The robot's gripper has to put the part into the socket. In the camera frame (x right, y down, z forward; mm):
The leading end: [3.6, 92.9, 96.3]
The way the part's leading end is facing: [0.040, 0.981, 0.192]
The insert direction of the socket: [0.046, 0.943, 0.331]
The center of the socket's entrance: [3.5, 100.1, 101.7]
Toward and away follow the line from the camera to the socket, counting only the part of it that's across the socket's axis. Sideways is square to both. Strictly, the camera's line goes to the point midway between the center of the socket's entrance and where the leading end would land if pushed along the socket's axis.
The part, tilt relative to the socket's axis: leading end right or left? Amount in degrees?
Left, 0.6°
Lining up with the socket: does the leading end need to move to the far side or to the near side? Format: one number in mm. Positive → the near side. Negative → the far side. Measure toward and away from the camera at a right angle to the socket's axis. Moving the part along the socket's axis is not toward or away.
-2.7
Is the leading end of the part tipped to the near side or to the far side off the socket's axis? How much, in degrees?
Near side, 8.2°
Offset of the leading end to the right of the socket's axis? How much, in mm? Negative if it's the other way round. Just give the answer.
0.4
